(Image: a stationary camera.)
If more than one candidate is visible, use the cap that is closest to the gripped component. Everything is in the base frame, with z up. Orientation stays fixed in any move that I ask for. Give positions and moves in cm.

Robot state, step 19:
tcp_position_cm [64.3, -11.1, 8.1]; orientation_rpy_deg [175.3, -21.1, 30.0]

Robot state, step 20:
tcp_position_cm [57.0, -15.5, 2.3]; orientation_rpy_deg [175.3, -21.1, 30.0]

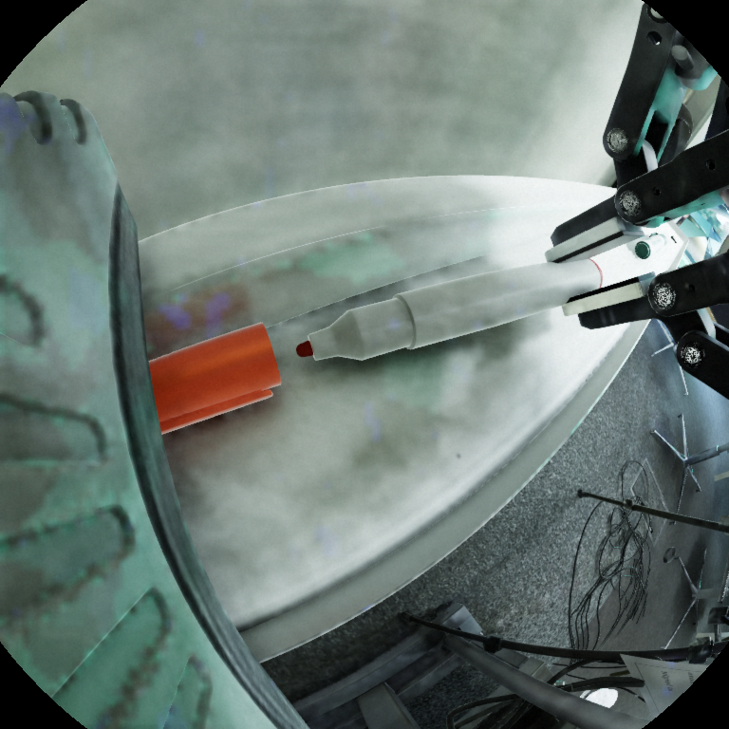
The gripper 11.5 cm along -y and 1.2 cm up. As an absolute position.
[57.0, -27.0, 3.5]

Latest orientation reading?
[175.3, -21.1, 30.0]
